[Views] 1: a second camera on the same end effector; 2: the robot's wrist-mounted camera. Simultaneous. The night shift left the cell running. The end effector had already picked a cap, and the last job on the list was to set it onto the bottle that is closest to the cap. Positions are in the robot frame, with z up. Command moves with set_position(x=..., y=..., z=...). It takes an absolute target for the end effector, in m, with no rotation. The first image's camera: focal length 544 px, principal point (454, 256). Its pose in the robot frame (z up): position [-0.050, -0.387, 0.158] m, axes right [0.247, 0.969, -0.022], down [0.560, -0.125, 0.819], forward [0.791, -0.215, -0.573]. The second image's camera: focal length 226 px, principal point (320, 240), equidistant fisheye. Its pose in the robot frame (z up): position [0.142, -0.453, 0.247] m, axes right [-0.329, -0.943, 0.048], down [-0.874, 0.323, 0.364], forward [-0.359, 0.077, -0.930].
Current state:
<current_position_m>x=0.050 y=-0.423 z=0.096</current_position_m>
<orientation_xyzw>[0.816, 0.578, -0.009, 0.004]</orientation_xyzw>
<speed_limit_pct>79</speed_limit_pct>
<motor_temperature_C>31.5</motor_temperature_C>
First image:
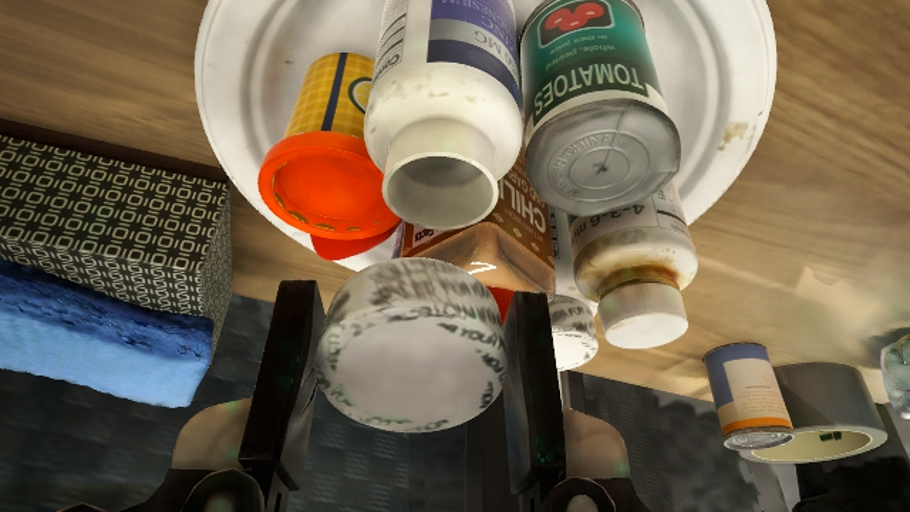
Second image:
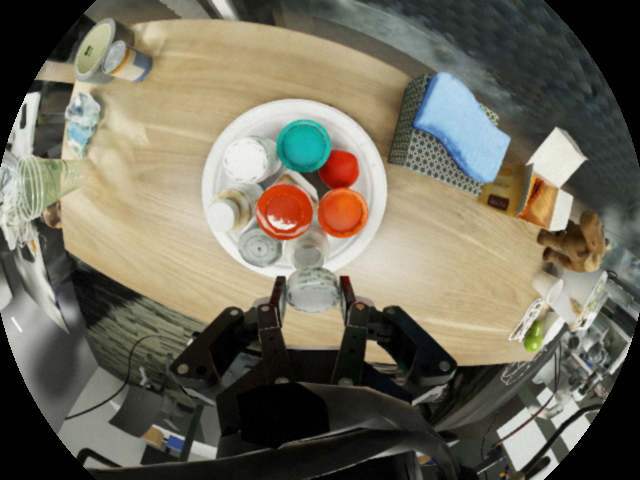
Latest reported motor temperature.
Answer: 31.5 C
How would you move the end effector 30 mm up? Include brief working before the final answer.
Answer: Now at x=0.050 y=-0.423 z=0.096
Move by x=0.000 y=0.000 z=0.030
x: 0.050 + 0.000 = 0.050
y: -0.423 + 0.000 = -0.423
z: 0.096 + 0.030 = 0.126
Answer: set_position(x=0.050, y=-0.423, z=0.126)
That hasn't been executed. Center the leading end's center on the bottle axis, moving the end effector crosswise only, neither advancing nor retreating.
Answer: set_position(x=0.051, y=-0.419, z=0.096)
